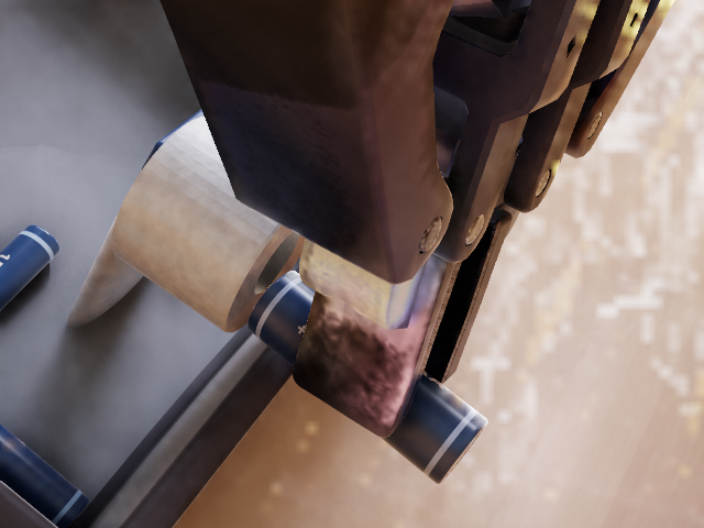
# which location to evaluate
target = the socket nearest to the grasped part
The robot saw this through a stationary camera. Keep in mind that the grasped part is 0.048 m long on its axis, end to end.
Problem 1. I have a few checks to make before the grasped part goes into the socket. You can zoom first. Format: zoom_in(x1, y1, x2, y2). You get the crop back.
zoom_in(90, 108, 510, 528)
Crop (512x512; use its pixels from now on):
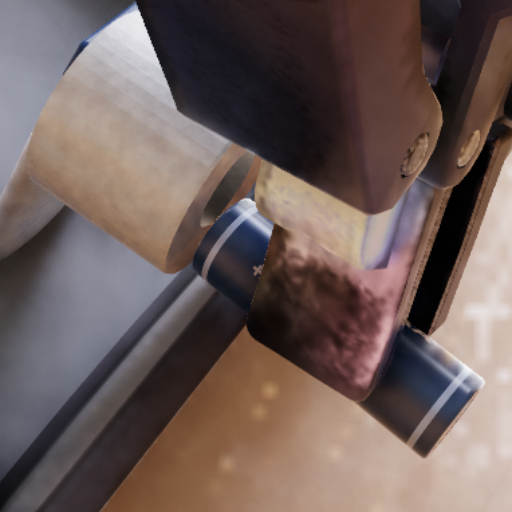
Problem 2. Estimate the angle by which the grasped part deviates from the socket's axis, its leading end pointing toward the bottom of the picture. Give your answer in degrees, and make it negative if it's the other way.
-4
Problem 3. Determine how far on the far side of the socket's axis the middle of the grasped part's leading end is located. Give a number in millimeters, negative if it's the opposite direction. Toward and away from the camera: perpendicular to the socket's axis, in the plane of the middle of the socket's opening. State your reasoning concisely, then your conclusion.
Leading end at x=216, y=230, socket at x=227, y=189
Gap along the axis ≈ 3.4 mm
Pushed straight in, it lands at x=198, y=218
Its miss has a component of 6.8 px nearer to the camera
Scale that way ≈ 1.28 px/mm
Offset = 6.8 / 1.28 = 5.3 mm
So: -5.3
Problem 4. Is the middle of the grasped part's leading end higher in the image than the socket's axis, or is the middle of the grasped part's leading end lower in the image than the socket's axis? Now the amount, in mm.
lower, 6.6 mm
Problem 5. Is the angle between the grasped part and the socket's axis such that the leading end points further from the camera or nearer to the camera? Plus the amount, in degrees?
further, 8 degrees
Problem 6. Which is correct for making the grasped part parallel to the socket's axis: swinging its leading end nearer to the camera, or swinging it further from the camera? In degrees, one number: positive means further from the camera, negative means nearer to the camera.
-8
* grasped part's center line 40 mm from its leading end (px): x=413, y=387
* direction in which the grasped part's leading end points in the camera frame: [-0.76, -0.58, 0.29]
